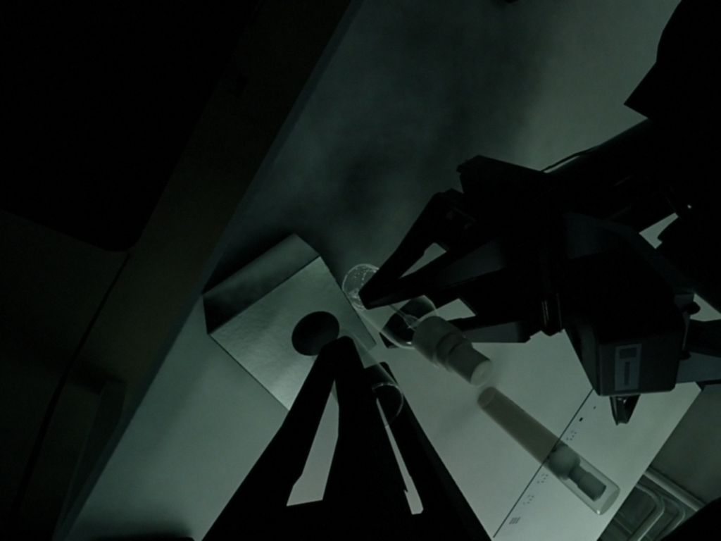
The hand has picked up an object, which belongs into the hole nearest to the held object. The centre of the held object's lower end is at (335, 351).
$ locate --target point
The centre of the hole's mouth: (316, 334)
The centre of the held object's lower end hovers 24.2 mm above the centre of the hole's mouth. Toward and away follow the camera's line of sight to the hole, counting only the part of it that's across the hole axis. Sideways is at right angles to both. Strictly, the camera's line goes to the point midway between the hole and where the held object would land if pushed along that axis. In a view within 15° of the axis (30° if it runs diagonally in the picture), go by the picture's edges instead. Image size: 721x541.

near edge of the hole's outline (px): (304, 316)
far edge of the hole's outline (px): (327, 349)
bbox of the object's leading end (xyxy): [311, 329, 358, 373]
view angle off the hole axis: 36.9°
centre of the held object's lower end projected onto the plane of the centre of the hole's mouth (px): (318, 327)

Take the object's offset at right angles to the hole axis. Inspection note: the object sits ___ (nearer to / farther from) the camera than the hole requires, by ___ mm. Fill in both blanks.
Nearer to, 3.1 mm

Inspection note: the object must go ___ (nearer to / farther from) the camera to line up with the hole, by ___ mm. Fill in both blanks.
Farther from, 3.1 mm

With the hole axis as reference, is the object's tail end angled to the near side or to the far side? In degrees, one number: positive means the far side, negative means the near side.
-1.0

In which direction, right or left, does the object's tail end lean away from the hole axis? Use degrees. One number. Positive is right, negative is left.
0.0

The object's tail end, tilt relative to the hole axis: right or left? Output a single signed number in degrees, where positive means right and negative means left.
0.0
